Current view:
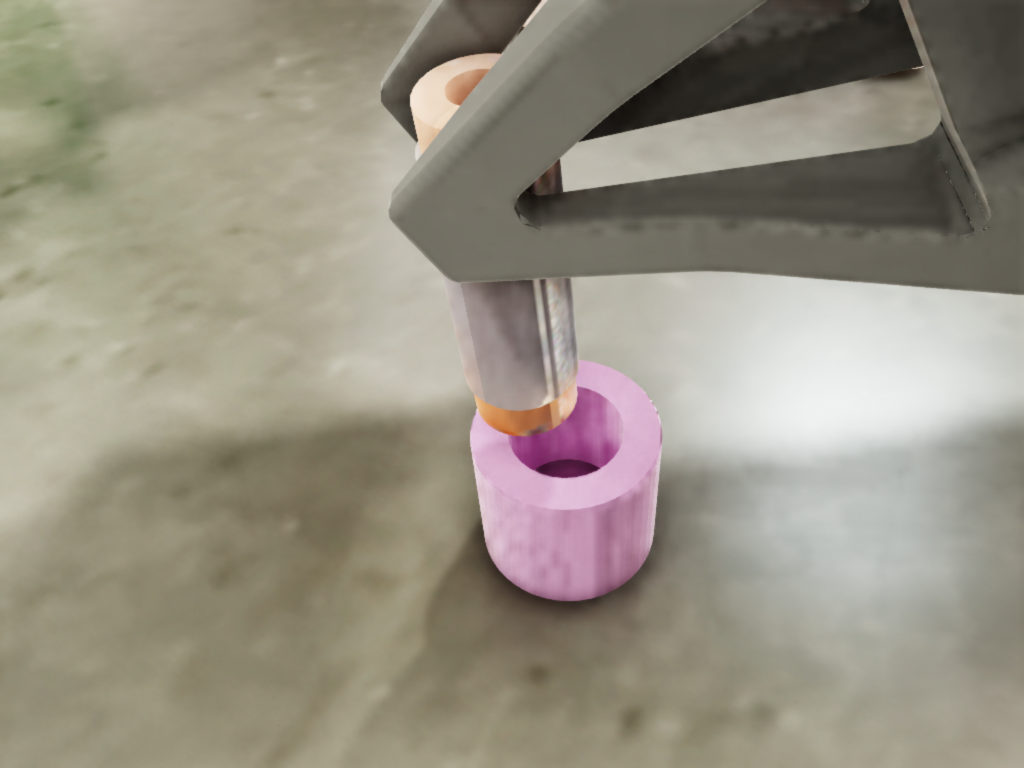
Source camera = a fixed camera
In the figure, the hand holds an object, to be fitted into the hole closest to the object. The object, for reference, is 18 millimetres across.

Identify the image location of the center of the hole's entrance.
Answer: (565, 430)
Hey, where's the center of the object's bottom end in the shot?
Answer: (526, 397)
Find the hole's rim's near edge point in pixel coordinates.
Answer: (568, 478)
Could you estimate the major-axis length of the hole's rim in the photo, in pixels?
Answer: 116 px
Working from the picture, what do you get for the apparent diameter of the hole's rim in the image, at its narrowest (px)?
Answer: 92 px
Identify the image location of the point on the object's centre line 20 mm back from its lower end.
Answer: (512, 310)
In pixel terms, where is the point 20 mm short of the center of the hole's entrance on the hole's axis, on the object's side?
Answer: (563, 352)
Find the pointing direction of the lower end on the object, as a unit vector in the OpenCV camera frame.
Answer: [0.11, 0.65, 0.75]
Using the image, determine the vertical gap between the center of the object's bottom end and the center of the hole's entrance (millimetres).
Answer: 11 mm
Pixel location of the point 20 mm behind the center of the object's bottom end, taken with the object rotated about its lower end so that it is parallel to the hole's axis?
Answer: (520, 311)
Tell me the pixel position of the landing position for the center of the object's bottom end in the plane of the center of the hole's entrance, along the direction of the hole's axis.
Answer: (530, 439)
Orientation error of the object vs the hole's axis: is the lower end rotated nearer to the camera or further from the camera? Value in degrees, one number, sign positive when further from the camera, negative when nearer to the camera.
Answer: -1.0
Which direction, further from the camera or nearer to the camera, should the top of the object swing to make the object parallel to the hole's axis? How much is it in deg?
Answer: nearer, 1.0°
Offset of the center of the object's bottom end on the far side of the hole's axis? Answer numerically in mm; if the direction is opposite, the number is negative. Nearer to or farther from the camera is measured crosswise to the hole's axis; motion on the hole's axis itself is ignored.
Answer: -2
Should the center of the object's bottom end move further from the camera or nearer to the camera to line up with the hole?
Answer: further
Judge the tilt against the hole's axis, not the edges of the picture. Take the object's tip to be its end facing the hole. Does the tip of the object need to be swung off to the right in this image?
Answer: No.
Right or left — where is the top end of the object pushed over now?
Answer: It is pushed over to the left.
